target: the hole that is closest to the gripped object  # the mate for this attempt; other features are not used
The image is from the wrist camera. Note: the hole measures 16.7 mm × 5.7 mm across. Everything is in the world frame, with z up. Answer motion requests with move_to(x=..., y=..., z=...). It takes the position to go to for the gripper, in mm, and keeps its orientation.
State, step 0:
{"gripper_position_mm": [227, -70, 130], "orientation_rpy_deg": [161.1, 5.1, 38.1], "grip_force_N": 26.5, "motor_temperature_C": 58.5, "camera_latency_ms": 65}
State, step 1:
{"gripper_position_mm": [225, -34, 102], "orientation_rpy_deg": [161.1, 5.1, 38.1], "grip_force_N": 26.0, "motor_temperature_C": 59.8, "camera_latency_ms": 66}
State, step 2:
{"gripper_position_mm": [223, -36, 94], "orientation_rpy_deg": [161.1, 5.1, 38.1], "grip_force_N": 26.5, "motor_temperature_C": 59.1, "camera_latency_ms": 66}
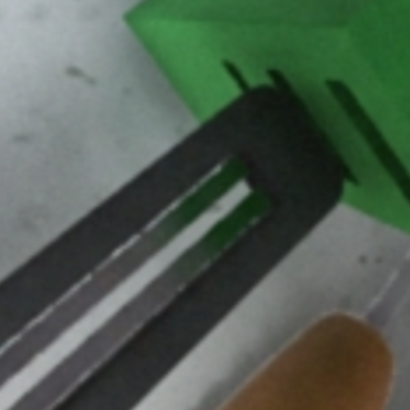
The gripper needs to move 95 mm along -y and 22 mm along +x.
move_to(x=245, y=-131, z=94)
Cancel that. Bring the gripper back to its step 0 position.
move_to(x=227, y=-70, z=130)
